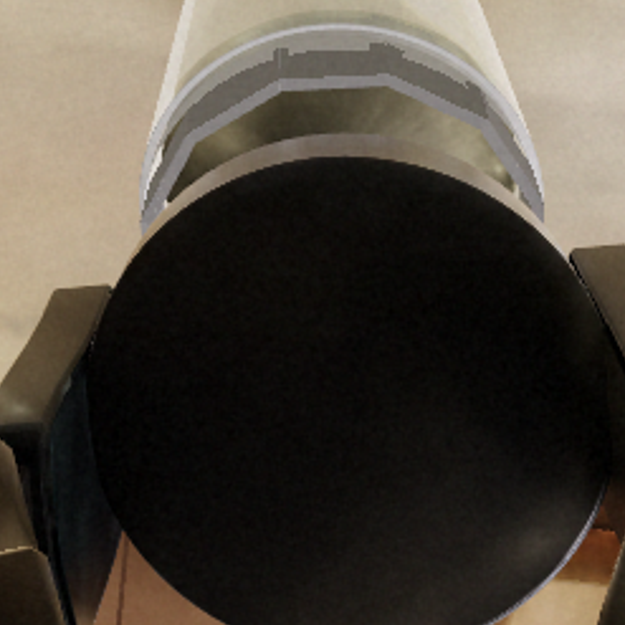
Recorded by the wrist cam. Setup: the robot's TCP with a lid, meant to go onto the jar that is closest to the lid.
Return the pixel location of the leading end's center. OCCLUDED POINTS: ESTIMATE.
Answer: (349, 367)
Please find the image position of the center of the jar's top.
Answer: (342, 260)
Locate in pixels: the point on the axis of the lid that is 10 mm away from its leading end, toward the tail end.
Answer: (350, 405)
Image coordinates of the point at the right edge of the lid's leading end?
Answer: (596, 361)
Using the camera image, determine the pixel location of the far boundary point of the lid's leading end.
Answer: (355, 599)
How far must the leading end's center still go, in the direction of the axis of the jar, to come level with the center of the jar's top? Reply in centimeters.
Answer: 1.09 cm
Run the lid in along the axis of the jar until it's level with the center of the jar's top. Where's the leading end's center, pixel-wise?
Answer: (347, 309)
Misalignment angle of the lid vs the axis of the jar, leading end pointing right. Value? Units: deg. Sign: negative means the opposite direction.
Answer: 0
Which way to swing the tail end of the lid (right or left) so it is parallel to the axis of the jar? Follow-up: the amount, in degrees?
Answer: 0°
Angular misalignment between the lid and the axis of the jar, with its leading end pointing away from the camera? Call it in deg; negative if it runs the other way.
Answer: 14
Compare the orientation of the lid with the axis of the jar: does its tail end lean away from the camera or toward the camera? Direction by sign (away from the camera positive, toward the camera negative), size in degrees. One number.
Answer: -14
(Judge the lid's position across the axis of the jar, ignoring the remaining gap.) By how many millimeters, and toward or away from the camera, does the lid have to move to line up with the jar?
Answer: 6.5 mm toward the camera.
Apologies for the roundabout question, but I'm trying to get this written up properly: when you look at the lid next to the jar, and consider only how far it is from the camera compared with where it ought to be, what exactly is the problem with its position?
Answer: It's too far from the camera
